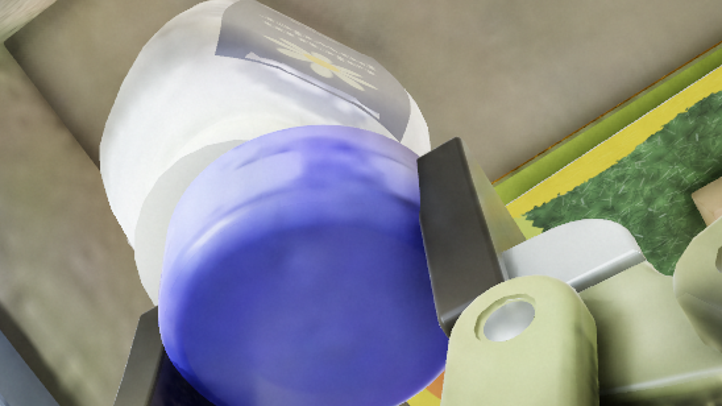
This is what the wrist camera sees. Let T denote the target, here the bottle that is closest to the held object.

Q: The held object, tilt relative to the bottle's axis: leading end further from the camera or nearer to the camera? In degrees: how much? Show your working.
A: If it were straight, the held object would be seen about 20° from end-on
It's seen about 38° from end-on
Its tail end leans 38 - 20 = 18° further from the camera, so its leading end points nearer to the camera
=> 18° nearer
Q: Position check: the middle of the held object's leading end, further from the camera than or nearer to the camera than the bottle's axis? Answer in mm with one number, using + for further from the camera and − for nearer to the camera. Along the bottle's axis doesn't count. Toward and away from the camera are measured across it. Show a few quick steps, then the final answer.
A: Leading end at (309, 247), bottle at (245, 250)
Gap along the axis ≈ 18.2 mm
Pushed straight on, it lands at (311, 207)
Its miss has a component of 51.4 px nearer to the camera
Scale that way ≈ 5.98 px/mm
Offset = 51.4 / 5.98 = 8.6 mm
=> -8.6
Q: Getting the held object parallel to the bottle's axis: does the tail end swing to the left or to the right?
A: left
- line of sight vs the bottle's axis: 21°
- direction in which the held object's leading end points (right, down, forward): [-0.02, -0.63, 0.78]
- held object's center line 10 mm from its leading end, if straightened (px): (308, 274)
